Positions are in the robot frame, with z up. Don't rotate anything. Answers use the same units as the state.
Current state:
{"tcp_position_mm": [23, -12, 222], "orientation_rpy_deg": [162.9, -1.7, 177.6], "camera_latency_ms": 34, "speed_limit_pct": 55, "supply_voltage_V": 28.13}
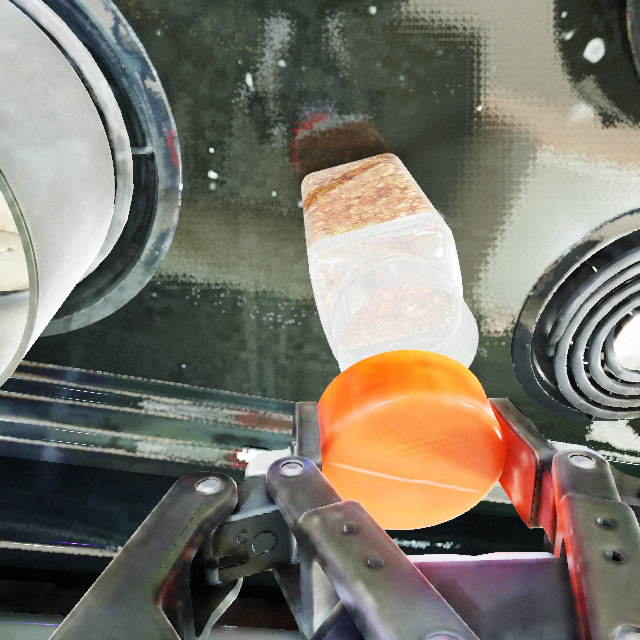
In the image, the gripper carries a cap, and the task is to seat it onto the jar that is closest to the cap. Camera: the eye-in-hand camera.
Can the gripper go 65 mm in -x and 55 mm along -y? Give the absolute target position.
[-42, -67, 222]

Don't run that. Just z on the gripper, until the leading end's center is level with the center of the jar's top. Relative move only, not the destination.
[0, 0, -24]
